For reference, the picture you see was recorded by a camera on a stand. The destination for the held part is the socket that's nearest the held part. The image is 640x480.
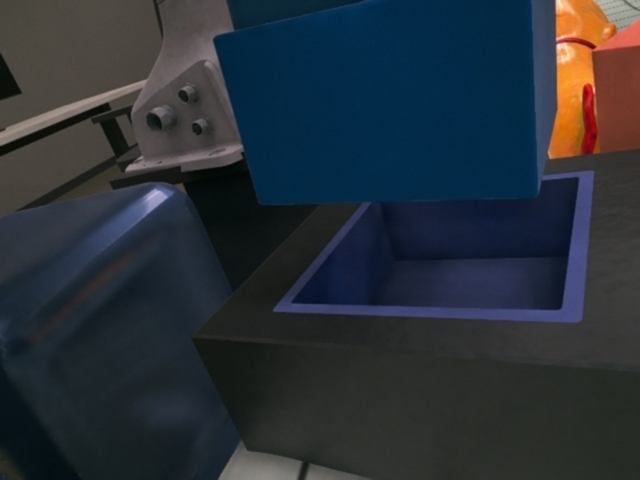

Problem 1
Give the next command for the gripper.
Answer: Tilt the held part's back end 5 deg left, pivoting on its lower end. Move the held part 1.1 mm right. Then guide it straight in.
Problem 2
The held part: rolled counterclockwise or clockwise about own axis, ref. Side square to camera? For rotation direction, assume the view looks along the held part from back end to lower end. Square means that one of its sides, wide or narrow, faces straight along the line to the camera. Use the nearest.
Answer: clockwise
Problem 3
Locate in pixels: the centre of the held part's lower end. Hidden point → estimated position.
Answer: [418, 153]
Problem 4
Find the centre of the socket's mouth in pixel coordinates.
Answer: [442, 236]
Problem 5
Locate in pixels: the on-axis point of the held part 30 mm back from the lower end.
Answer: [401, 29]
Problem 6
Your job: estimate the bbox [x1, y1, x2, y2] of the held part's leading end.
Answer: [257, 109, 557, 205]
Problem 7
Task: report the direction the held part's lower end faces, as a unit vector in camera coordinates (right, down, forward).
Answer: [0.21, 0.89, 0.41]
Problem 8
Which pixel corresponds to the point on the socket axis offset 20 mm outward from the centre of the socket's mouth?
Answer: [427, 169]
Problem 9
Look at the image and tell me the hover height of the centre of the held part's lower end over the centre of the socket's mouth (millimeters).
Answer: 24.7 mm
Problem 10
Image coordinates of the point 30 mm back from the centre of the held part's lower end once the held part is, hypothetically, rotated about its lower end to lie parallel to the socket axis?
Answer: [390, 32]
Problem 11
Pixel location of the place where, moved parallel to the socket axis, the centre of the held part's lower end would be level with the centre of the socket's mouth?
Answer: [438, 237]
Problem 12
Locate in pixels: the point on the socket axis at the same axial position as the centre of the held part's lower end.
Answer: [423, 152]
